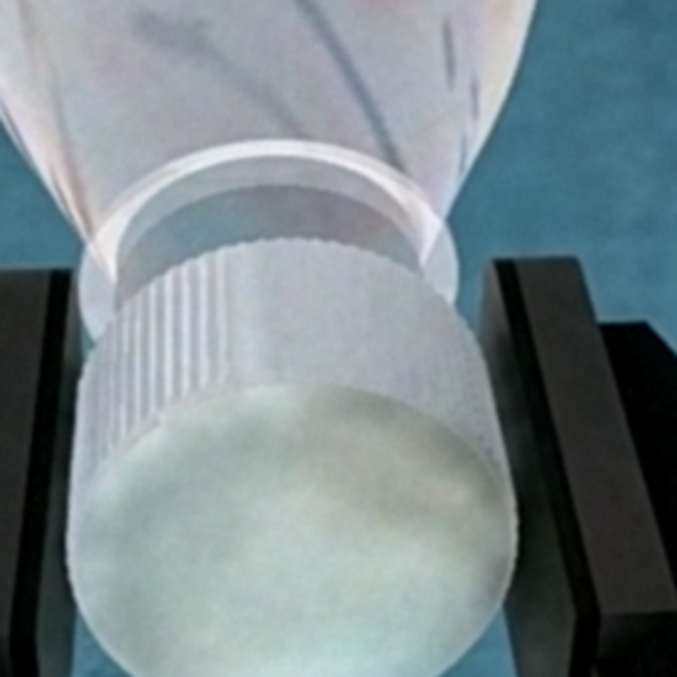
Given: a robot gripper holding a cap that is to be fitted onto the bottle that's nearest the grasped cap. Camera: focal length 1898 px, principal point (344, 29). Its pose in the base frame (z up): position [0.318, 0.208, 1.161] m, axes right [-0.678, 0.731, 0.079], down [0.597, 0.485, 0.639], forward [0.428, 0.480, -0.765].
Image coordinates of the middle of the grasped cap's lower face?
(284, 412)
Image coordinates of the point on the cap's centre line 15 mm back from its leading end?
(293, 539)
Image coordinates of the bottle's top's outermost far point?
(278, 416)
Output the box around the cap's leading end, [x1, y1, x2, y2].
[75, 235, 490, 573]
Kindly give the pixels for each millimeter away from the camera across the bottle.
8.0
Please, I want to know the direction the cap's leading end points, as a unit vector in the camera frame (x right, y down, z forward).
[-0.07, -0.43, 0.90]
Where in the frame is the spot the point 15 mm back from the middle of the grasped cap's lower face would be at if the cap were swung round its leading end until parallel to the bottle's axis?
(295, 575)
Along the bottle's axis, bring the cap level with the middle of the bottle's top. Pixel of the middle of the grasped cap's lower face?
(276, 293)
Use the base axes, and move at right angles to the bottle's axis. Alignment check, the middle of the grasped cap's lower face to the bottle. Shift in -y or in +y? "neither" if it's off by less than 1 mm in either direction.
neither
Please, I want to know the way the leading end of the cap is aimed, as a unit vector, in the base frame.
[0.18, 0.17, -0.97]
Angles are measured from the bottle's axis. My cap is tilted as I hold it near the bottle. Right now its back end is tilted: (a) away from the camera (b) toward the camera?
b
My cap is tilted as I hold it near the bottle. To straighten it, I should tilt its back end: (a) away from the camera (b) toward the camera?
a
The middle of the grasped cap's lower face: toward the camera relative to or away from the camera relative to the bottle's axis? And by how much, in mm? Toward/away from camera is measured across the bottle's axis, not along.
Toward, 0.1 mm
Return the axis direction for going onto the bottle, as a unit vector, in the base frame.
[0.00, 0.00, -1.00]
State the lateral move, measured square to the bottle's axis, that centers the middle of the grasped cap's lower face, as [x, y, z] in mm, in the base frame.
[0.4, -0.3, 0.0]
